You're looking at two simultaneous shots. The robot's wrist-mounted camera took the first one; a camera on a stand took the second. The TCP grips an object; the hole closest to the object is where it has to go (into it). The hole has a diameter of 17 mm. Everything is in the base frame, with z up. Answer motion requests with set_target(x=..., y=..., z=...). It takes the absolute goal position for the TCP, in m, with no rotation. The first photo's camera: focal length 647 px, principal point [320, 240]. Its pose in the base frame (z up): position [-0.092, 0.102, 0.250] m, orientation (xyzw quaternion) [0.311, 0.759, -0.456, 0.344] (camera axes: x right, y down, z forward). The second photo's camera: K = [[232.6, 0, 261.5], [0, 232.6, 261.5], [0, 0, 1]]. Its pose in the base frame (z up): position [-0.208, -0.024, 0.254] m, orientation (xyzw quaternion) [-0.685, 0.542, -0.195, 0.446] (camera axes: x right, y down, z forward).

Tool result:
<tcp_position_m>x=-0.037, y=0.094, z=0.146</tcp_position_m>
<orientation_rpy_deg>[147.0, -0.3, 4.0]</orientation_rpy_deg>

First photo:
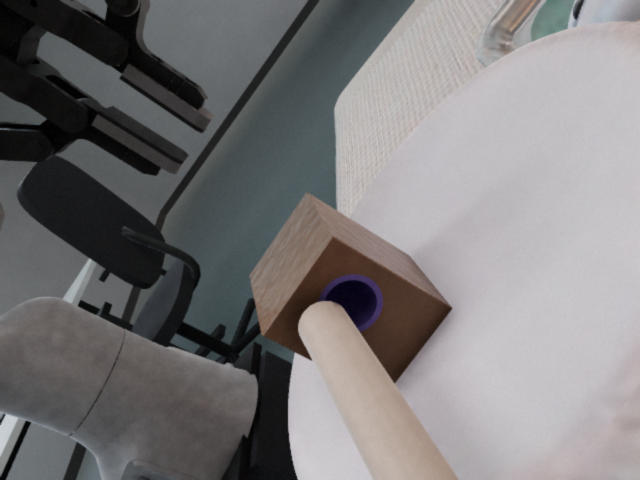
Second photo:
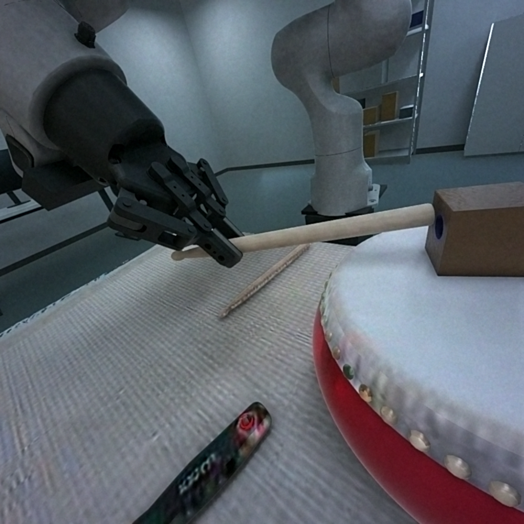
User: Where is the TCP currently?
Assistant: x=-0.037, y=0.094, z=0.146

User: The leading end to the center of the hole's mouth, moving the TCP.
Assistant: set_target(x=-0.045, y=0.091, z=0.140)
